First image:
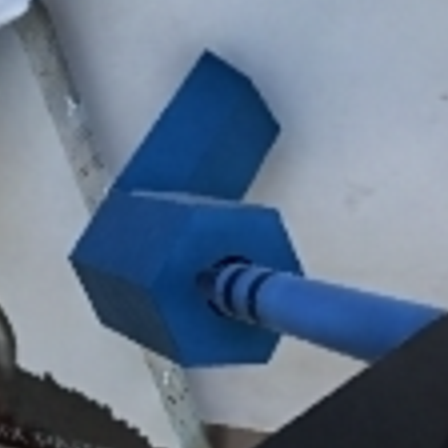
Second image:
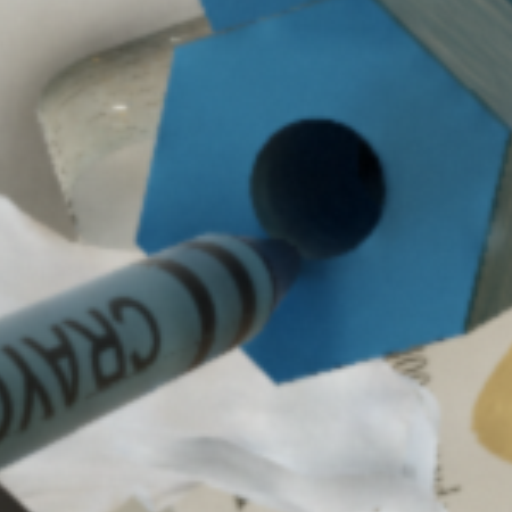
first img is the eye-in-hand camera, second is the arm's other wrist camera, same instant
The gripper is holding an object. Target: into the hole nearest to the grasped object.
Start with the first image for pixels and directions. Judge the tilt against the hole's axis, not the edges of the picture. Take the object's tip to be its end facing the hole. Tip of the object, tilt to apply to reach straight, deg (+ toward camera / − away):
3°
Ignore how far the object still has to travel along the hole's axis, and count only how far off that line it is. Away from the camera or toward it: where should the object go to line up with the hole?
Away from it
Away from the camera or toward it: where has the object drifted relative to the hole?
Toward it
